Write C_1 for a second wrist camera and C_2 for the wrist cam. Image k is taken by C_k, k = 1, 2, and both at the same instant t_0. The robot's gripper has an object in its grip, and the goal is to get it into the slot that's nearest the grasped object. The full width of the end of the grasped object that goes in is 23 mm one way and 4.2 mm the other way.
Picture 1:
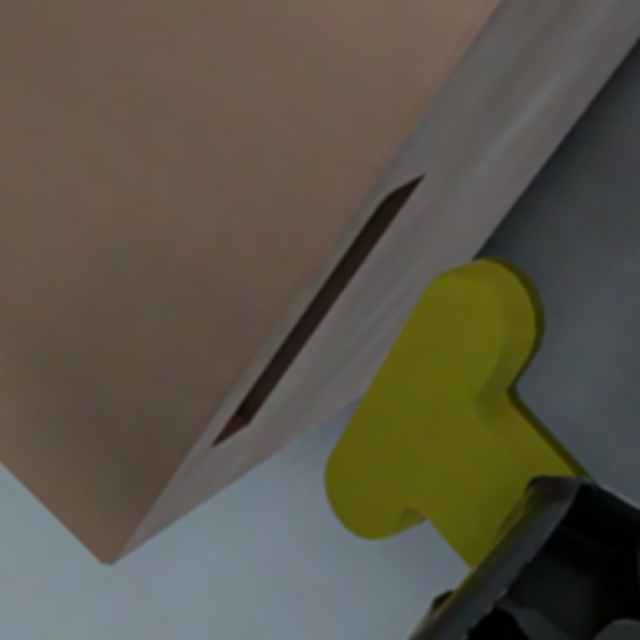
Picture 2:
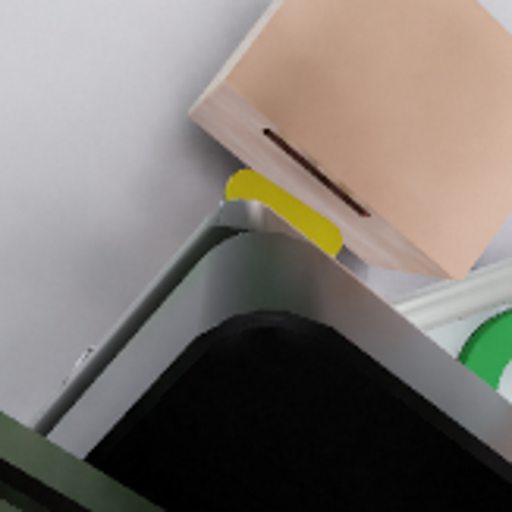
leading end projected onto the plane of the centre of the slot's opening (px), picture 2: [313, 175]
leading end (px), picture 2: [295, 199]
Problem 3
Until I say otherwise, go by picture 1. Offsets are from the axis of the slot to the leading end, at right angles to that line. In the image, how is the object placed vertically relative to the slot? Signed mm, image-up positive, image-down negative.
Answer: +1 mm
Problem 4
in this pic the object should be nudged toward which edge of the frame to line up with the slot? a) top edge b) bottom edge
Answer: b
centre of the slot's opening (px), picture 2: [316, 173]
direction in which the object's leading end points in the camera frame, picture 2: [0.52, -0.82, 0.23]
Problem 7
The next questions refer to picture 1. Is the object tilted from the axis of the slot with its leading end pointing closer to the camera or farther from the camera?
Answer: farther
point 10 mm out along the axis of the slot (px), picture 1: [425, 424]
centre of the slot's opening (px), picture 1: [312, 318]
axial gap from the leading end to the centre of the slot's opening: 0.005 m
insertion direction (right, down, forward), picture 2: [0.60, -0.80, 0.05]
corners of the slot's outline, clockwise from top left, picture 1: [386, 194], [427, 172], [248, 424], [206, 452]
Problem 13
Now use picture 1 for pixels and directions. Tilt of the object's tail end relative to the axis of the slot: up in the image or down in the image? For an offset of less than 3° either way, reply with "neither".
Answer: down
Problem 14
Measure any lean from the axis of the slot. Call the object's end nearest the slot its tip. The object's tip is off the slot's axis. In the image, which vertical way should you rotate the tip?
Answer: Down
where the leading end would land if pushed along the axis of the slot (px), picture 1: [329, 306]
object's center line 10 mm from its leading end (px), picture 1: [490, 475]
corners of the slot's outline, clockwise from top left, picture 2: [260, 131], [268, 127], [373, 216], [361, 216]
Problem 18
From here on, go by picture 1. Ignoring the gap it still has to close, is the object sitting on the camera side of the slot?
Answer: No
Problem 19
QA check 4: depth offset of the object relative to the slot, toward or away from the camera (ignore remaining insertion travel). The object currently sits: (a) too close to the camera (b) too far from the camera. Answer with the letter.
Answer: b
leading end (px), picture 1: [389, 363]
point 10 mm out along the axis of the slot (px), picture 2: [282, 219]
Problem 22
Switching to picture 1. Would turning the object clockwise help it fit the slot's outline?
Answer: Yes.
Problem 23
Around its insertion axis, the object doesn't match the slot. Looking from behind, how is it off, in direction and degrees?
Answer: Counter-clockwise by 7°
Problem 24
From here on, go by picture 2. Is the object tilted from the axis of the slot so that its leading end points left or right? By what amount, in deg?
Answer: 4° left
